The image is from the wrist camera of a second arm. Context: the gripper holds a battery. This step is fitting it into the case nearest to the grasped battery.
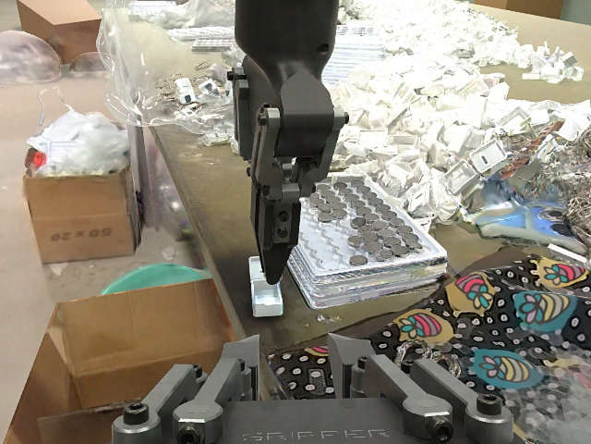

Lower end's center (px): (272,278)
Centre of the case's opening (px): (266,291)
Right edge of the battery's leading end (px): (282,278)
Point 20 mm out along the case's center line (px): (266,264)
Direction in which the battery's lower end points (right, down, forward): [-0.08, 0.88, 0.47]
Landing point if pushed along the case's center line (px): (272,290)
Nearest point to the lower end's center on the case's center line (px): (266,278)

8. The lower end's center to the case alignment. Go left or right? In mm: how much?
Left, 3.9 mm

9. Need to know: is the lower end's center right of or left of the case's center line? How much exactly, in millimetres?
Right, 3.9 mm
